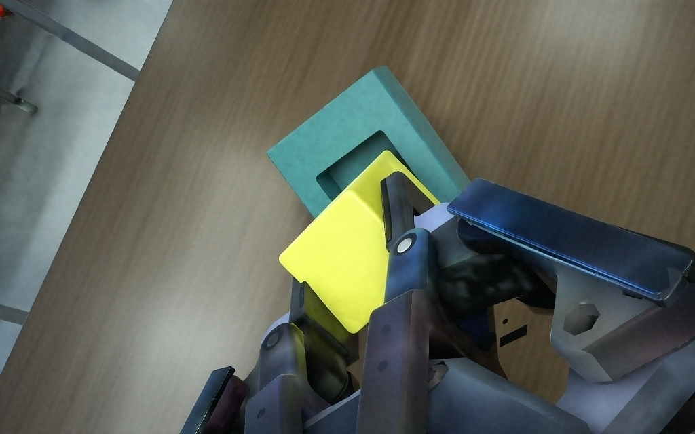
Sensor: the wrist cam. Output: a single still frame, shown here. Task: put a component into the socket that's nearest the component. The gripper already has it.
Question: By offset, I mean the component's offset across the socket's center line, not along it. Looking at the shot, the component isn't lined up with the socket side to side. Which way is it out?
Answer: Right
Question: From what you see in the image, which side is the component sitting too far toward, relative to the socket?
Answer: The right
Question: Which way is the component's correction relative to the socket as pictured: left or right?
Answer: Left
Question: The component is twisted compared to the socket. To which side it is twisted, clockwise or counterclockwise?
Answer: Counterclockwise
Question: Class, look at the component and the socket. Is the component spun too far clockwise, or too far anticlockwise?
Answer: anticlockwise
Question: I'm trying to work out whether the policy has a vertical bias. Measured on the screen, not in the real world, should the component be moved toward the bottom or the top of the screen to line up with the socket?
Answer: Top
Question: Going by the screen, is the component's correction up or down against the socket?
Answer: The correction is up on the screen.
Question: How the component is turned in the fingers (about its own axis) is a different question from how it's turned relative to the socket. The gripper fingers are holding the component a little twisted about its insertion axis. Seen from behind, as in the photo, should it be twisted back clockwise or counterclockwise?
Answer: Clockwise
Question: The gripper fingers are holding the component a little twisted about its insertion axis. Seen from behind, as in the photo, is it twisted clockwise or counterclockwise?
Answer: Counterclockwise
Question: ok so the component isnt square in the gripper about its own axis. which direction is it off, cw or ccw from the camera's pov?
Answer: ccw
